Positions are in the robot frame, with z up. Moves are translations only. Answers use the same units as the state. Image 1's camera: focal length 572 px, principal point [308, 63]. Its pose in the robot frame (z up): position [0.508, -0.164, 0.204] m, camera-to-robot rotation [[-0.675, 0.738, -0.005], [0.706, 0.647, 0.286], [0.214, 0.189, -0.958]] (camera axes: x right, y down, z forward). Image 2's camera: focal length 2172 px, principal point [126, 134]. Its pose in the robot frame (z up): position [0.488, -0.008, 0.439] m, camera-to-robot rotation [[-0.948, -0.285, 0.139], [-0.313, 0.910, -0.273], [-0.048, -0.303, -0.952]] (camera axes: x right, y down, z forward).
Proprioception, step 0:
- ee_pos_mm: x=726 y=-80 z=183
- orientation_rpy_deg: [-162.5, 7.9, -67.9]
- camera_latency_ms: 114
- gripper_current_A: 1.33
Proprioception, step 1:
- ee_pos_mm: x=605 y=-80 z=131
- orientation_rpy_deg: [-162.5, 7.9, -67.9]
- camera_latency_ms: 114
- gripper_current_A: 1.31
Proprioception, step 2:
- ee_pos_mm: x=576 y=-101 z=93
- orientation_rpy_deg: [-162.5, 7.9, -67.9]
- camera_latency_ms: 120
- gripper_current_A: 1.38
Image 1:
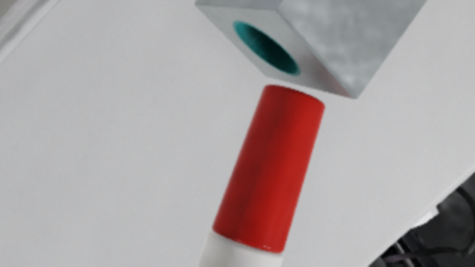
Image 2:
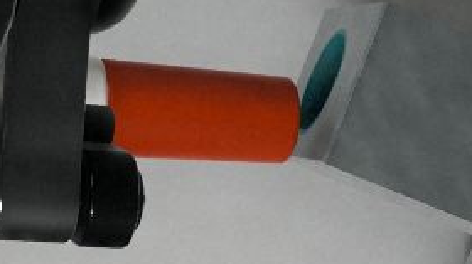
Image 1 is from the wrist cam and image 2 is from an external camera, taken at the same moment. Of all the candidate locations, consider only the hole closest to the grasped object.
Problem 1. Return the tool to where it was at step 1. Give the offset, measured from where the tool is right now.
x=29 y=21 z=38
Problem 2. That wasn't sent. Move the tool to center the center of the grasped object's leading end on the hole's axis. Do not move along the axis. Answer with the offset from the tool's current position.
x=2 y=-11 z=-5
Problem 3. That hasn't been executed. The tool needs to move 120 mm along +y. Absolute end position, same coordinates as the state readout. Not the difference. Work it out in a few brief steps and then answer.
Now at x=576 y=-101 z=93
Move by x=0 y=120 z=0
x: 576 + 0 = 576
y: -101 + 120 = 19
z: 93 + 0 = 93
Final answer: x=576 y=19 z=93
